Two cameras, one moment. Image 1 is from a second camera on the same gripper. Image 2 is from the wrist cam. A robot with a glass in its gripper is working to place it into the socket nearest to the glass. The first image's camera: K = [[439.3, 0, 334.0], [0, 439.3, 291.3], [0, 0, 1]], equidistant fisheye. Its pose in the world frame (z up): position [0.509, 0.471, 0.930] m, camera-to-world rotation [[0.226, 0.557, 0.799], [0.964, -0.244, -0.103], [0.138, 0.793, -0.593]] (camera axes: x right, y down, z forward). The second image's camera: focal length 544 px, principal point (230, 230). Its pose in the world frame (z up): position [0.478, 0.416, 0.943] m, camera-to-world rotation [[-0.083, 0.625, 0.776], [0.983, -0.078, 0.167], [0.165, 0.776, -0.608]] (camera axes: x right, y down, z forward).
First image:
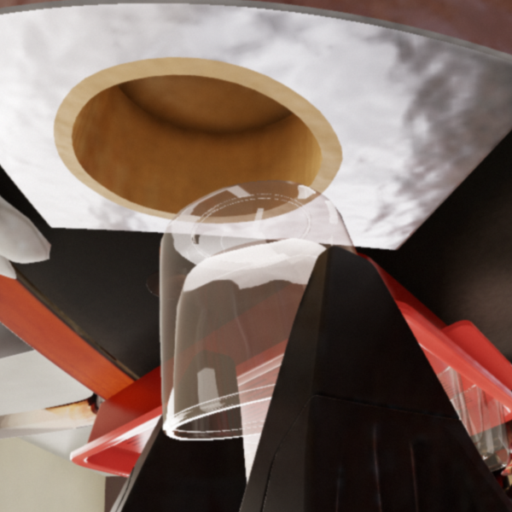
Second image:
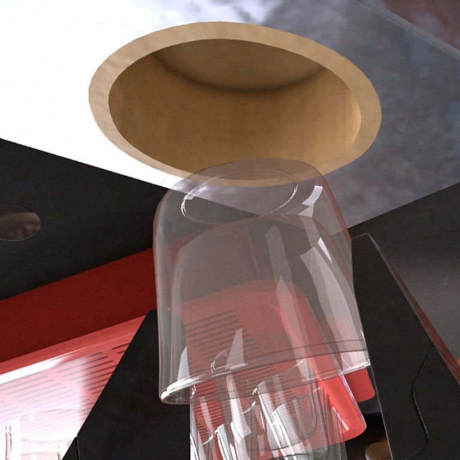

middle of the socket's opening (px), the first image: (193, 162)
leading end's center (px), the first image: (253, 229)
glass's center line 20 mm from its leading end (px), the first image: (265, 300)
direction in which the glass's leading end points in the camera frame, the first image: [-0.22, -0.90, 0.37]
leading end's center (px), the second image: (241, 196)
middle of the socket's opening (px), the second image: (233, 124)
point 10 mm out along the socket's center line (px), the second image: (230, 164)
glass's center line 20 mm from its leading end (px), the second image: (255, 267)
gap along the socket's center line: 5.9 mm
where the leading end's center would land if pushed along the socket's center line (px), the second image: (242, 176)
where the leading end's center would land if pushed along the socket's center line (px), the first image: (255, 208)
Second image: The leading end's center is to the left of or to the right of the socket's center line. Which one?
right
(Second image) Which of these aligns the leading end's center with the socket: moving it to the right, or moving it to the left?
left
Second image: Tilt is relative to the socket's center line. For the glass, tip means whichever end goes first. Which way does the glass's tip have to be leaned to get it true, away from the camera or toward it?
Toward
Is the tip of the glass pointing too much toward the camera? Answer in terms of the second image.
No
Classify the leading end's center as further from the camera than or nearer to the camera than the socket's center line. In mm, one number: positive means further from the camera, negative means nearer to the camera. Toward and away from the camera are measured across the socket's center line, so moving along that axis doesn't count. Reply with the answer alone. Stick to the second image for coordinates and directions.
24.9
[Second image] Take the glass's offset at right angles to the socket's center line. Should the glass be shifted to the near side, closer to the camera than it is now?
Yes
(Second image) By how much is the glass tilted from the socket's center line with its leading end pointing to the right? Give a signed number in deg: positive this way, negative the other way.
-14
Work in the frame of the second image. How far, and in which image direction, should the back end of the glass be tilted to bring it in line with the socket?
14° to the left
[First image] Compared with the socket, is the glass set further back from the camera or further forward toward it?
Further back
